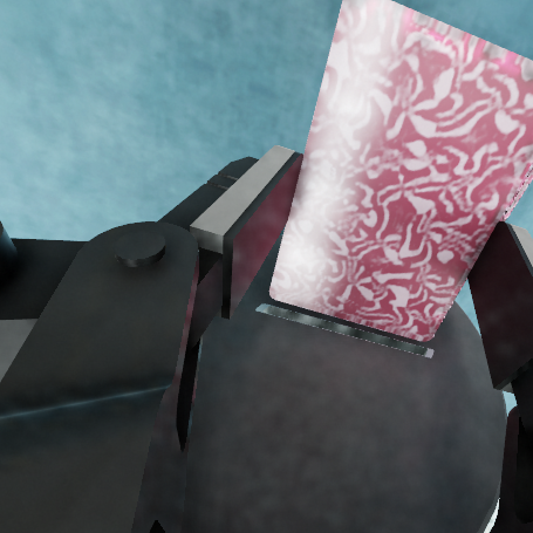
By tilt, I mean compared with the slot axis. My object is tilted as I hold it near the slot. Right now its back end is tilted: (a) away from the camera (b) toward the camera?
a

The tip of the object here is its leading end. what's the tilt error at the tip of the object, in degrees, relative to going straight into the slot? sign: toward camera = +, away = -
+5°

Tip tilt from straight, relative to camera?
5° toward the camera.
